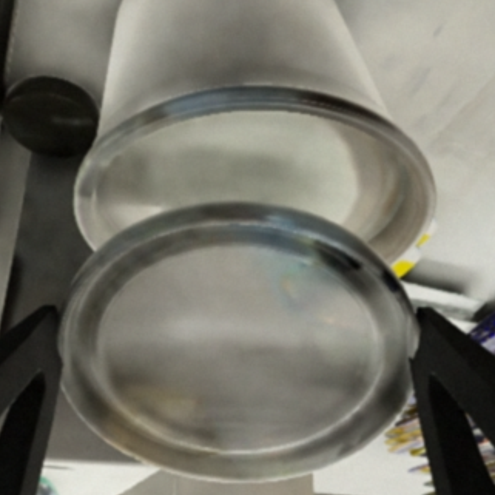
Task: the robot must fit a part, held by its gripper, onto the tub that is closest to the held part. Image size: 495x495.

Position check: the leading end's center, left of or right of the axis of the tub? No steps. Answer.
Left

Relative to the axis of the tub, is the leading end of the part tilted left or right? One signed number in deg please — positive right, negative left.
0.3

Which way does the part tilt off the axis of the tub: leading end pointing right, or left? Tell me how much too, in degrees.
Right, 0.3°

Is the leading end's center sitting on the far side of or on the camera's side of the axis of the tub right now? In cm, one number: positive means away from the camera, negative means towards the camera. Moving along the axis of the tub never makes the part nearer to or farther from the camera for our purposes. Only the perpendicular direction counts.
0.81

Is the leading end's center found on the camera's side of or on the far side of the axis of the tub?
Far side

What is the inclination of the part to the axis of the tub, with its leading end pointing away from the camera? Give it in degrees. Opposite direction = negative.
23.4

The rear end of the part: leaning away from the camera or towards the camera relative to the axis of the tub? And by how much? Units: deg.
Towards, 23.4°

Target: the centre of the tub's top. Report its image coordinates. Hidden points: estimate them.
x=252, y=228

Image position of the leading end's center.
x=235, y=349

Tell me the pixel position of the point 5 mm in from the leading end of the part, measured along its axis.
x=235, y=364

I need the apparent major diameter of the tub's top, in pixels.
363 px

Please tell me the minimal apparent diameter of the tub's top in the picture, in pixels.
210 px

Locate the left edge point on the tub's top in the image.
x=77, y=230

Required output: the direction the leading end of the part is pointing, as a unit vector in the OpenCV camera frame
[0.04, -0.55, 0.84]

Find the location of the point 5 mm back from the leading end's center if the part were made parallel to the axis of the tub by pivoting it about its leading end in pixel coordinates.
x=235, y=369

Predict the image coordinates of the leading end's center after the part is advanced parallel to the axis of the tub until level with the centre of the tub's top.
x=235, y=245
